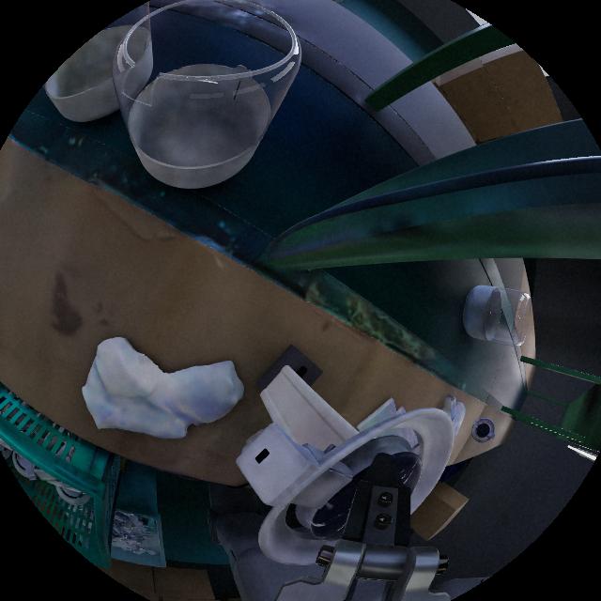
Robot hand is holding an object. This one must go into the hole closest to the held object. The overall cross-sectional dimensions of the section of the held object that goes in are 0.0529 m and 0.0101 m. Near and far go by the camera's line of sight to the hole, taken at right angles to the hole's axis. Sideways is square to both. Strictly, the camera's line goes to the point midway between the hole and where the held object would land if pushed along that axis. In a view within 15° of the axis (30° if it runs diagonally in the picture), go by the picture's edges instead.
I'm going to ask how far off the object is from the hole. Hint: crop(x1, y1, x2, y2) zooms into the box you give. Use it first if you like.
crop(200, 320, 390, 510)
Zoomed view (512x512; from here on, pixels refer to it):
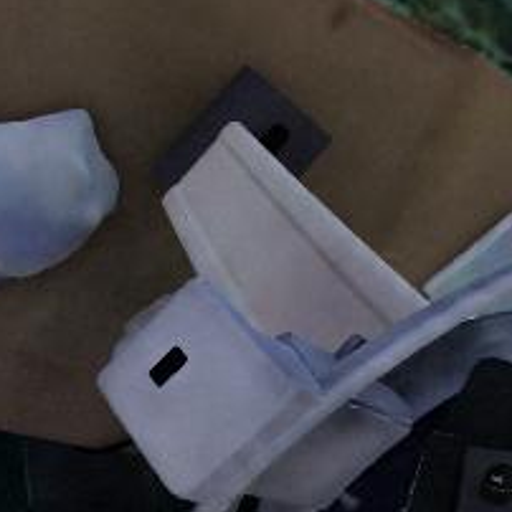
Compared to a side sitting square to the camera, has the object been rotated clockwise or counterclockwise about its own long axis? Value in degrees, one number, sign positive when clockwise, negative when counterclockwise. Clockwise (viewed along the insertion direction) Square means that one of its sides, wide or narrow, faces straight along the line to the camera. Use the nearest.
-16.8
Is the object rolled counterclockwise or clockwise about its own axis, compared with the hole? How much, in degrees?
Counterclockwise, 1.5 degrees
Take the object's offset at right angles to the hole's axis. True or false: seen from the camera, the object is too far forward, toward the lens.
True
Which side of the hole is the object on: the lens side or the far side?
the lens side
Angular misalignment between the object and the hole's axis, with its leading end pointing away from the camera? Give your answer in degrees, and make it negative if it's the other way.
+4.3
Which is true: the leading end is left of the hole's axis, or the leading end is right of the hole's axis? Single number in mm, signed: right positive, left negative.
-16.0
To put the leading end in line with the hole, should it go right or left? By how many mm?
Right, 16.0 mm
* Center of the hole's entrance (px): (247, 168)
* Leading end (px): (203, 166)
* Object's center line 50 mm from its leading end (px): (237, 215)
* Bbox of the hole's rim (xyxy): [201, 120, 293, 215]
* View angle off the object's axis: 28.3 degrees
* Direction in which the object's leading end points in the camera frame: [-0.37, -0.07, 0.93]
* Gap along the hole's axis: 8.6 mm
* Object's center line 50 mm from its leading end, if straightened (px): (243, 220)
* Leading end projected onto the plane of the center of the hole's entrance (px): (197, 158)
